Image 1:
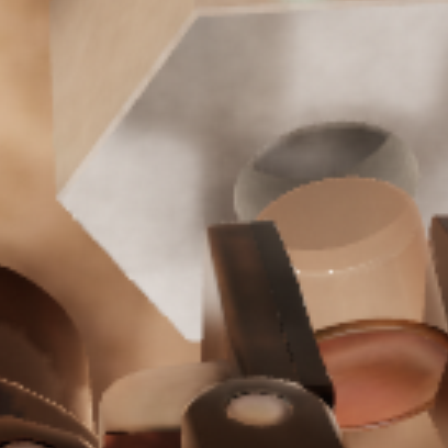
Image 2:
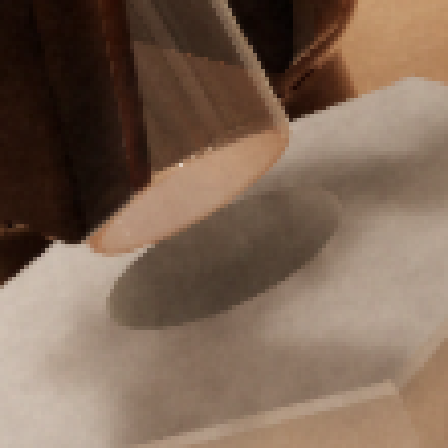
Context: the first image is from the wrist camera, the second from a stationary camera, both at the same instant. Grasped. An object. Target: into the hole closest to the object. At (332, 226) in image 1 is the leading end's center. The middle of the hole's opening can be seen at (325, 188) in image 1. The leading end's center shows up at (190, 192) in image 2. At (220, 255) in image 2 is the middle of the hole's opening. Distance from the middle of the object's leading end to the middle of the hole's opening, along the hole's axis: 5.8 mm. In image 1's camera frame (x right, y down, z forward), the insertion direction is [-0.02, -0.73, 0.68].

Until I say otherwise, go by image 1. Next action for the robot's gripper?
Swing the object's rear end 7 deg closer to the camera, pivoting on its leading end. Then push it straight in.
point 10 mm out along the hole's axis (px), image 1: (338, 256)
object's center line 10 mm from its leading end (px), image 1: (347, 304)
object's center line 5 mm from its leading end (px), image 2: (157, 137)
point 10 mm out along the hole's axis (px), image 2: (167, 144)
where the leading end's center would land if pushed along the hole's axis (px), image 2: (220, 254)
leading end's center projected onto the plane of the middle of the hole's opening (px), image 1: (325, 188)

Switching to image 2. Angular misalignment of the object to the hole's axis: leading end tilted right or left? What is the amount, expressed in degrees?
5 deg right

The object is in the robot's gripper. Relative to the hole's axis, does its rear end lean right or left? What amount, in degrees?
5 deg left
